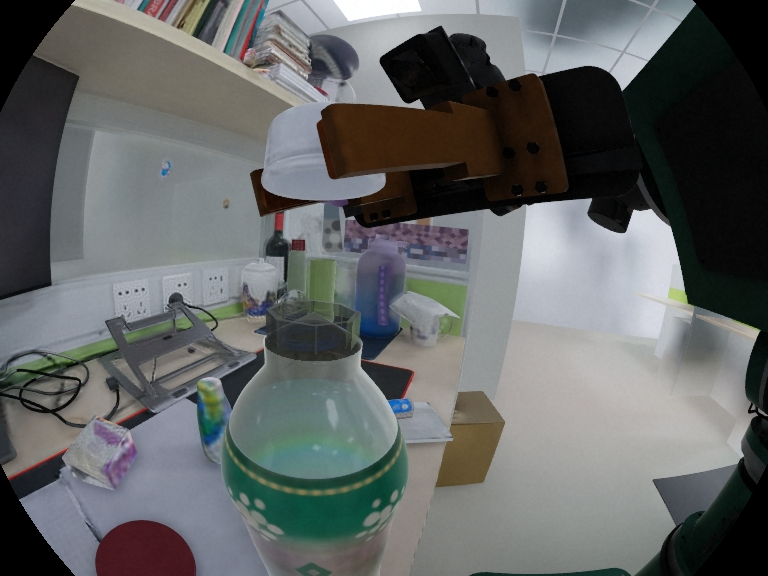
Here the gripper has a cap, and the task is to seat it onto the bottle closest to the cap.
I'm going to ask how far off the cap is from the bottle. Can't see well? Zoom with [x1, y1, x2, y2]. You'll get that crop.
[220, 90, 480, 350]
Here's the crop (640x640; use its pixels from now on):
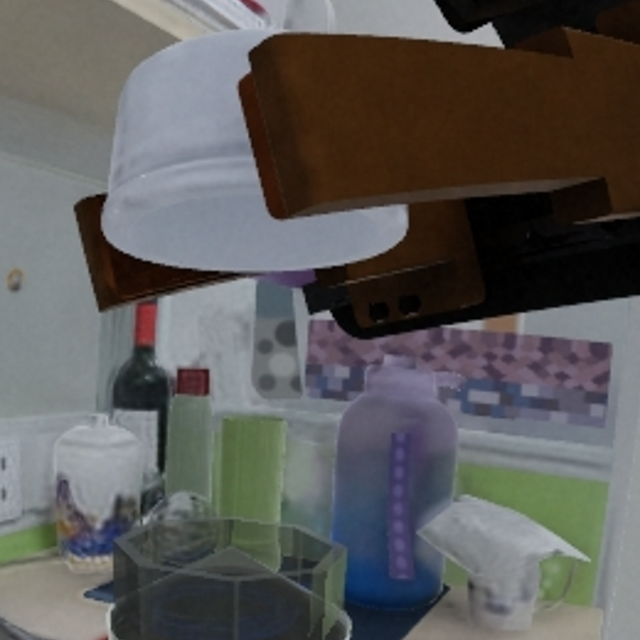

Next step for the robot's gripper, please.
Tilt the cap's tail end 3.9° right and 7.7° closer to the camera, pivoting on its bottom. Move the cap 2 mm farther from the camera. Then push it straight on.

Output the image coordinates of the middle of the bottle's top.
(231,543)

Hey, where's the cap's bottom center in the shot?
(254,237)

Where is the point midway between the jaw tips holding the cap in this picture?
(168,202)

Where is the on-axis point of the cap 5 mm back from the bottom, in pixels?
(255,191)

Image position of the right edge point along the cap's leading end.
(404,242)

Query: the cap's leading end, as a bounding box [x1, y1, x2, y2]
[100, 183, 407, 273]

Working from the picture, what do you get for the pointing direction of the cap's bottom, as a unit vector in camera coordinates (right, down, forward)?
[0.01, 1.00, 0.06]

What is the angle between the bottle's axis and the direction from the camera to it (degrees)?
74.7°

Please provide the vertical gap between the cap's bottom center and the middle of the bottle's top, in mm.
32 mm

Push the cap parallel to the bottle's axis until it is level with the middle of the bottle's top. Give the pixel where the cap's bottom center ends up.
(234,547)
